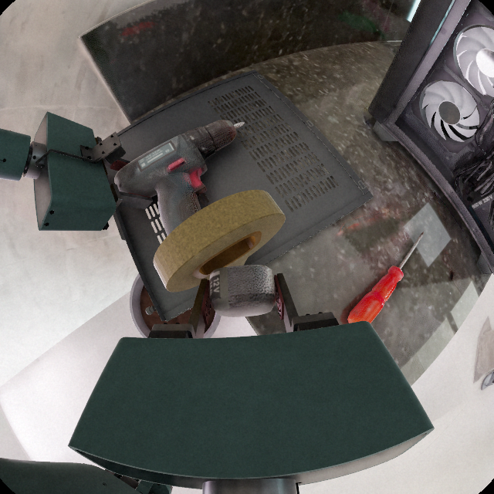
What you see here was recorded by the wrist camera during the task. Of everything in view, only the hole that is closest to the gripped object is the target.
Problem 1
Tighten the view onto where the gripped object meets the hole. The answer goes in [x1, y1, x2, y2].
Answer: [180, 210, 300, 330]
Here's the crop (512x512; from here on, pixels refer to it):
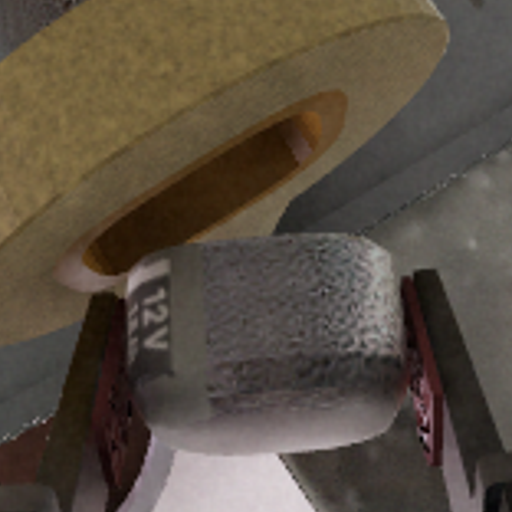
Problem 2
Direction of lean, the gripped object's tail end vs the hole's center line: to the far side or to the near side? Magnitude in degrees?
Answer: 19 deg to the near side
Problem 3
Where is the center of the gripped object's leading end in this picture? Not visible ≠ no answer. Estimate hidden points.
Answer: (263, 286)
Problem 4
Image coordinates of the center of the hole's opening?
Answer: (207, 199)
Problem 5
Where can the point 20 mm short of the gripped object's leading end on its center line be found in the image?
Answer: (269, 380)
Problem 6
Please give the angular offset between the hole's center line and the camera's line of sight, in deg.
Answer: 78
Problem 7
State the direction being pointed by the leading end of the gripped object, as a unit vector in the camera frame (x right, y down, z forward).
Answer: [-0.07, -0.86, 0.50]
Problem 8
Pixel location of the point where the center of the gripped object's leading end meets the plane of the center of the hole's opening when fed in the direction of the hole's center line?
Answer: (208, 199)
